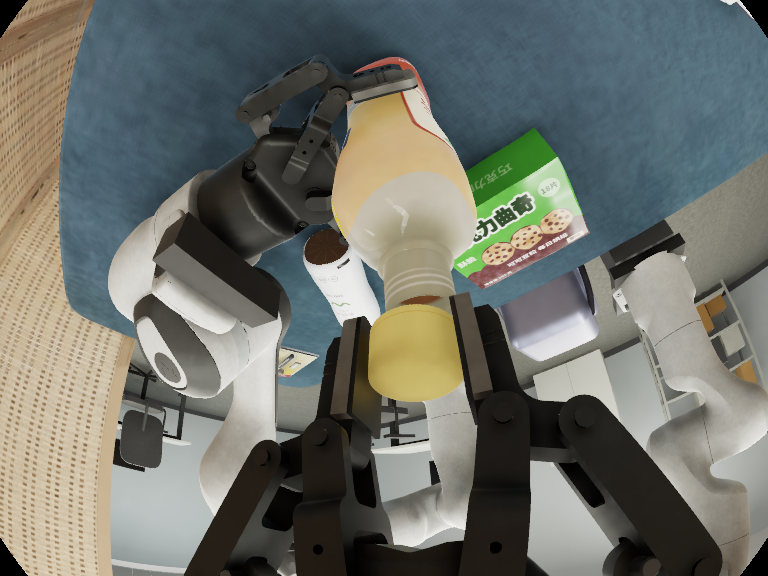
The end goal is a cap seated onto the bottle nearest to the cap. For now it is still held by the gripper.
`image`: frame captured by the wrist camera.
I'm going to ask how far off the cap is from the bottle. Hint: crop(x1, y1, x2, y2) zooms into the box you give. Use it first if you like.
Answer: crop(320, 250, 490, 420)
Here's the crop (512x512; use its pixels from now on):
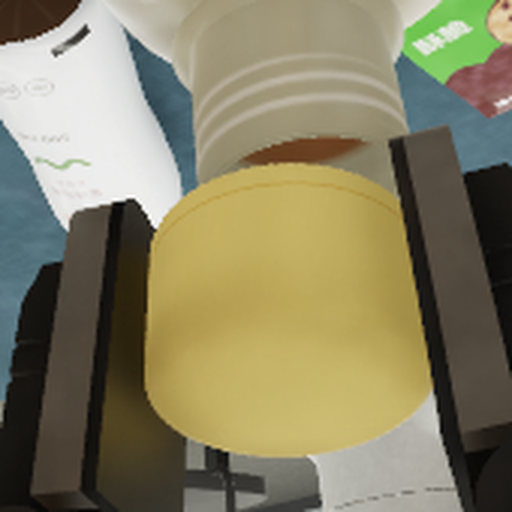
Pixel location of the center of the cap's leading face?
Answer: [284, 256]
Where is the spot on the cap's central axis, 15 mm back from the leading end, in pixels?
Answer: [290, 366]
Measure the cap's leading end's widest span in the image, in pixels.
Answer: 268 px
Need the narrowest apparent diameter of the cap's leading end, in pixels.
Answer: 169 px
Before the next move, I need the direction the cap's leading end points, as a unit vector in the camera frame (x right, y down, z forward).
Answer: [0.02, -0.67, 0.74]
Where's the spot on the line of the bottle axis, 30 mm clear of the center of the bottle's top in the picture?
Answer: [342, 440]
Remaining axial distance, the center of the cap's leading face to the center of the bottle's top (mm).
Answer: 7 mm
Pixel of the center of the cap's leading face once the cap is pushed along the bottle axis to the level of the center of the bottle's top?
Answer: [278, 199]
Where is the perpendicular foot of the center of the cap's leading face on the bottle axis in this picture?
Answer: [316, 247]
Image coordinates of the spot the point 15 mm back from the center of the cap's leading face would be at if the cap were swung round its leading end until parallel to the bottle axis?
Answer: [299, 380]
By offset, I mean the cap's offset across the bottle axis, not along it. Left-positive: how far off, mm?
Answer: 4 mm
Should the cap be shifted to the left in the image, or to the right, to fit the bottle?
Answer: It should be shifted to the right.
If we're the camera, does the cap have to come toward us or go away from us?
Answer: toward us
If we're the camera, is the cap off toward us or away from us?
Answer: away from us
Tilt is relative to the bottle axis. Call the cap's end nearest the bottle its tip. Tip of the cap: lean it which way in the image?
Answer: Left
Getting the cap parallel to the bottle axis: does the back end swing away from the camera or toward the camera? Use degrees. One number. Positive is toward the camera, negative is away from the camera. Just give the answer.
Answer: -14
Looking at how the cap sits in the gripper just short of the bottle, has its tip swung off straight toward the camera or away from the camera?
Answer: Its tip has swung 14° away from the camera.
